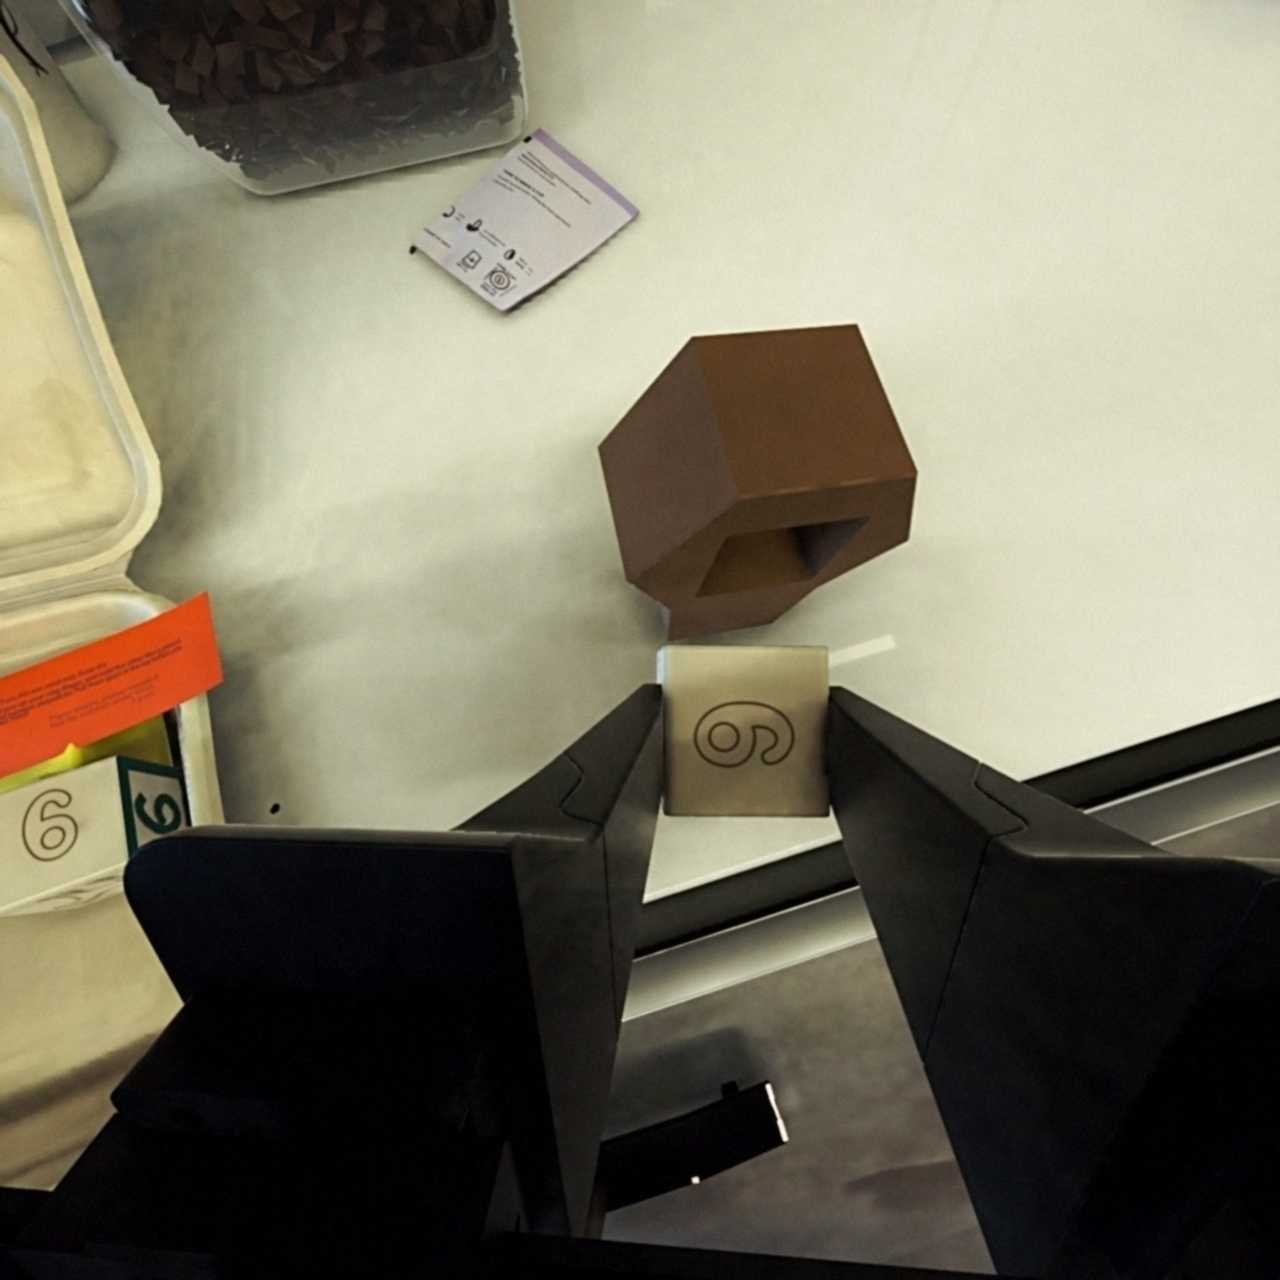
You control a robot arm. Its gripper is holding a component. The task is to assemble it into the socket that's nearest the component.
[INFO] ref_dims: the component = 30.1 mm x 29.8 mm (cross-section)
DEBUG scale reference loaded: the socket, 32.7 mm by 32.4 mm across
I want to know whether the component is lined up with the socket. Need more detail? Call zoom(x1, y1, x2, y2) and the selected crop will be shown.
zoom(470, 450, 950, 930)
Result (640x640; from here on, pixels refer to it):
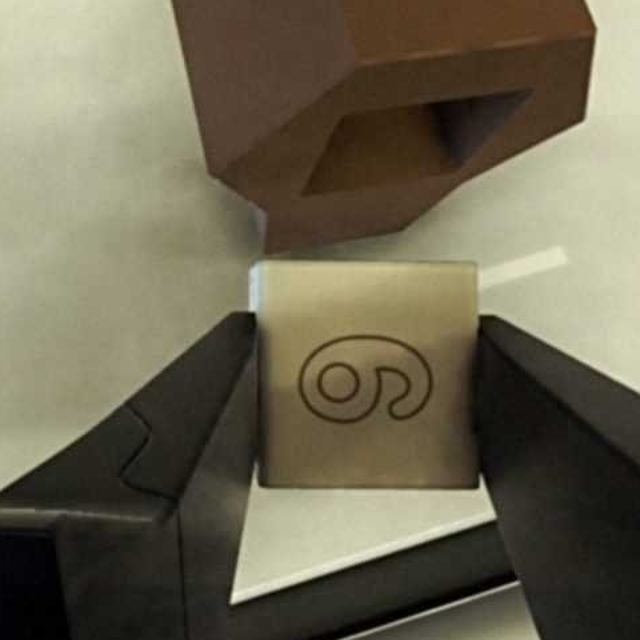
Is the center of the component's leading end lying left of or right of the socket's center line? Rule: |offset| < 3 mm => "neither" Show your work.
Leading end at (350, 266), socket at (406, 148)
Gap along the axis ≈ 20.5 mm
Pushed straight in, it lands at (318, 147)
Its miss has a component of 84.5 px left
Scale that way ≈ 6.1 px/mm
Offset = 84.5 / 6.1 = 13.9 mm
Final answer: left
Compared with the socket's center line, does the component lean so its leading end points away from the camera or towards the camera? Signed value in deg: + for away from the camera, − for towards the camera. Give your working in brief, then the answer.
If it were straight, the component would be seen about 77° from end-on
It's seen about 87° from end-on
Its rear end leans 87 - 77 = 10° away from the camera, so its leading end points towards the camera
Final answer: -10
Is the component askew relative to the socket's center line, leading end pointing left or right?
right
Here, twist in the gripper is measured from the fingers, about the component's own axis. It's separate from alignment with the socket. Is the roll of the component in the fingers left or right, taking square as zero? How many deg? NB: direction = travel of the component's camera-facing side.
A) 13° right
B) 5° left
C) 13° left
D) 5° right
D
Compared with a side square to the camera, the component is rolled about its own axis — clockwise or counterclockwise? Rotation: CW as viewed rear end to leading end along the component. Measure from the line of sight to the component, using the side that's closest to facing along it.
clockwise
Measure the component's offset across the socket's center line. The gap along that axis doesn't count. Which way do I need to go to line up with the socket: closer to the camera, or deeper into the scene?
Deeper into the scene.
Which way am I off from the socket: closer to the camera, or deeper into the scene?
Closer to the camera.
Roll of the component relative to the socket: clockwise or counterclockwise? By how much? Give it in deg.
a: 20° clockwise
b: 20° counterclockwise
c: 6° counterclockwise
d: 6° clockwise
c
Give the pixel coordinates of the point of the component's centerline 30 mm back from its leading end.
(350, 464)
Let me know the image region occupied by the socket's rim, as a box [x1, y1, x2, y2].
[298, 87, 538, 198]
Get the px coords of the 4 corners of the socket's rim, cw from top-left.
(341, 114), (538, 87), (455, 173), (298, 198)
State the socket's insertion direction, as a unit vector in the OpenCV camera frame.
[-0.20, -0.94, 0.28]
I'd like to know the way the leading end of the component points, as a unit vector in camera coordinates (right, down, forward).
[0.01, -1.00, 0.07]
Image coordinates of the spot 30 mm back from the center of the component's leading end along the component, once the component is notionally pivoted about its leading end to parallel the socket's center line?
(403, 464)
